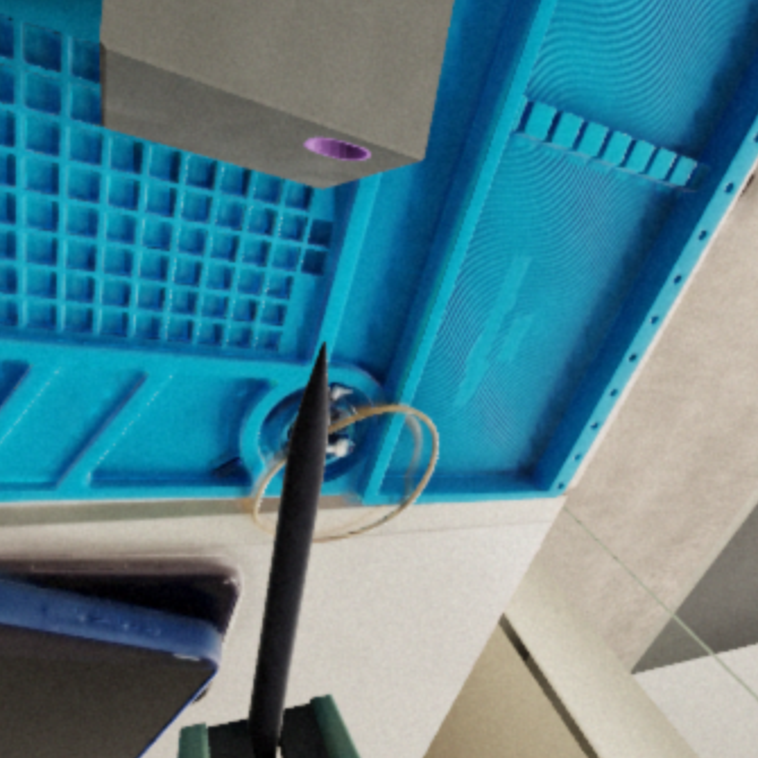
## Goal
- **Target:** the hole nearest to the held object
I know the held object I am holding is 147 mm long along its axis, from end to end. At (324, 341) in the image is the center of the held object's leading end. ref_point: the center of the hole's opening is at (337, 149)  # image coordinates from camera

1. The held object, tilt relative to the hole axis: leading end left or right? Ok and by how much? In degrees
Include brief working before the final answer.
Leading end at (324, 341)
50 mm back along its center line: (280, 618)
If it were straight, that would be at (275, 634)
The difference has a component of 3.5 px right
At about 5.85 px/mm, that's 3.5 / 5.85 = 0.6 mm
Its rear end leans asin(0.6 / 50) = 1° that way, so its leading end points left
So: left, 1°

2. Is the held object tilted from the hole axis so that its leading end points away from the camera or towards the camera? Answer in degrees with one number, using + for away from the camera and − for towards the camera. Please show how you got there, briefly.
If it were straight, the held object would be seen about 97° from end-on
It's seen about 101° from end-on
Its rear end leans 101 - 97 = 4° away from the camera, so its leading end points towards the camera
So: -4
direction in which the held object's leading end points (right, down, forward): [0.15, -0.97, -0.21]
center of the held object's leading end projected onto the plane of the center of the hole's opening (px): (356, 149)
